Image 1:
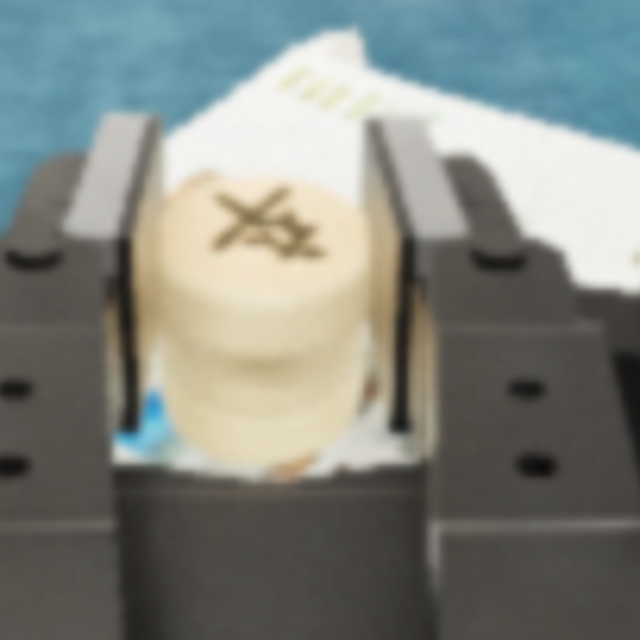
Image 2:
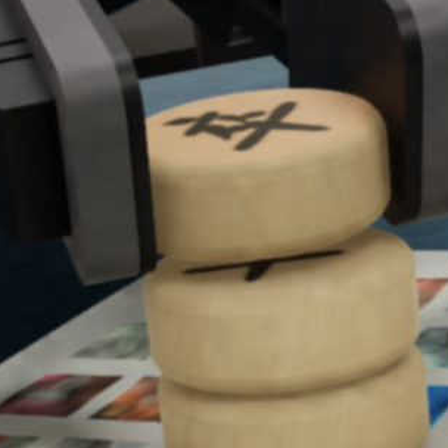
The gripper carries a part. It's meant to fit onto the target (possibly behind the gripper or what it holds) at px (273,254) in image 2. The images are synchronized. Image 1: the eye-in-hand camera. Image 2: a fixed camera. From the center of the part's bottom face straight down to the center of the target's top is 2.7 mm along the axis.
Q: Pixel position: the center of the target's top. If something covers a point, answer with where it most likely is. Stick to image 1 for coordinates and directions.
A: [260, 291]

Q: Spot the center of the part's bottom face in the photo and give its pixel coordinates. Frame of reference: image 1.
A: [263, 297]

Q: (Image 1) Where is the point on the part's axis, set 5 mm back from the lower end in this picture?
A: [263, 263]

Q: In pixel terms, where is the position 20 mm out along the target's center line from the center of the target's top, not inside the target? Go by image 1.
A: [259, 162]

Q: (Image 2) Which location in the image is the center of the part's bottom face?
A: [256, 219]

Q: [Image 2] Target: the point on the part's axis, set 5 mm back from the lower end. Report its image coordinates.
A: [251, 170]

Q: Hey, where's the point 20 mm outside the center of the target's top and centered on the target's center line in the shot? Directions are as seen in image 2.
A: [250, 44]

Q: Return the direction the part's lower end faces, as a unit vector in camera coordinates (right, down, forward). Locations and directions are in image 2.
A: [0.17, 0.91, 0.38]

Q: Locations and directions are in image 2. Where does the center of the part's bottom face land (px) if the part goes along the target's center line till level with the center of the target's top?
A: [259, 246]

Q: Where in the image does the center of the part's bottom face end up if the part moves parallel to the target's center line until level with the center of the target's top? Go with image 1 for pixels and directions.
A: [263, 313]

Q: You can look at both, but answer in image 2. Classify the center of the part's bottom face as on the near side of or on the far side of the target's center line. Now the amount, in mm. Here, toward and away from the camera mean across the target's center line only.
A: 4 mm to the far side

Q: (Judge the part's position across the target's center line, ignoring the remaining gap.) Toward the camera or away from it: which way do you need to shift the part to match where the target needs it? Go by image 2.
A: Toward

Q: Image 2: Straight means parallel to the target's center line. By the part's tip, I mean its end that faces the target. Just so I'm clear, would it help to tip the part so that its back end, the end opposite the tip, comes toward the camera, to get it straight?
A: No

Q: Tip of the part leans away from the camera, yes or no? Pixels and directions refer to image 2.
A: Yes

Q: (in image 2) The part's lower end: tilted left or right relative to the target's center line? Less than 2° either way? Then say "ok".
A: ok

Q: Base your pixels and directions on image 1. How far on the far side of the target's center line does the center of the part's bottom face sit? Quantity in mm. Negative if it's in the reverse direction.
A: -4
